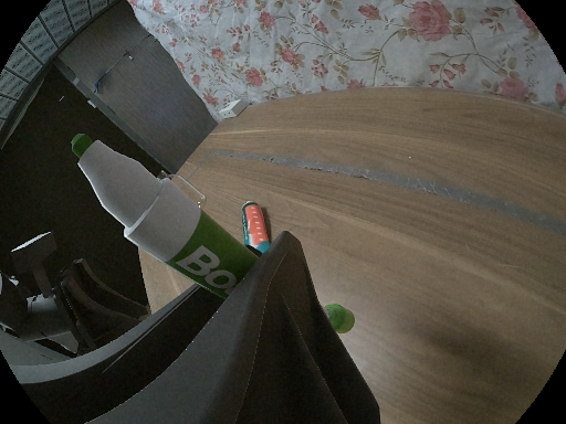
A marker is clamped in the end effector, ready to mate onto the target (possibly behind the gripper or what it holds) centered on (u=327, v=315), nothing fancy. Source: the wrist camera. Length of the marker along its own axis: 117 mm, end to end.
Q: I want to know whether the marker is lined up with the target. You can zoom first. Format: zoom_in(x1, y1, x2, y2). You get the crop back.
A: zoom_in(270, 270, 390, 390)
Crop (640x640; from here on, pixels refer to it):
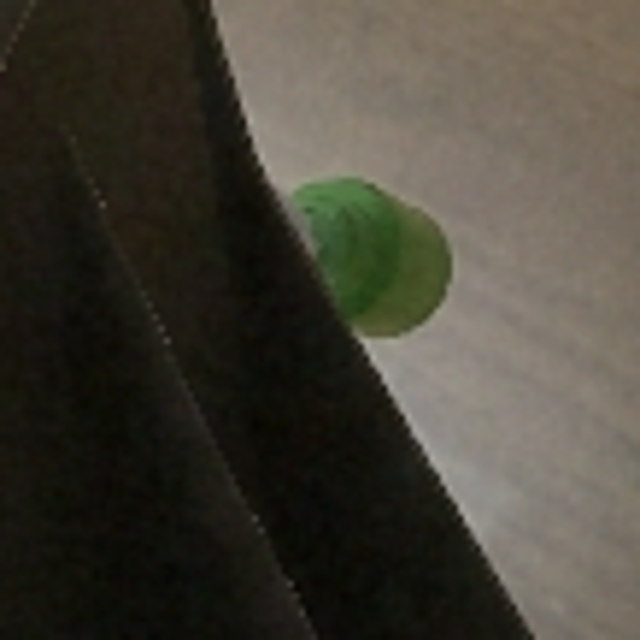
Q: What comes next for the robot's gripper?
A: Swing the marker's rear end 5° toward the bottom of the picture and 2° toward the viewer, pivoting on its leading end. Shift the marker 5 mm toward the top of the picture and 2 mm toward the viewer. Then slide it straight on.
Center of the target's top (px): [306, 241]
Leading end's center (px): [233, 265]
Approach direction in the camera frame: [0.53, 0.53, 0.66]
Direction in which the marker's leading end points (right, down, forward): [0.52, 0.61, 0.60]
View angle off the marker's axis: 28°
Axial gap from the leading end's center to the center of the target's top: 11 mm
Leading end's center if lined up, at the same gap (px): [266, 226]
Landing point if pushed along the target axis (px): [276, 278]
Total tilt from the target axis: 6°
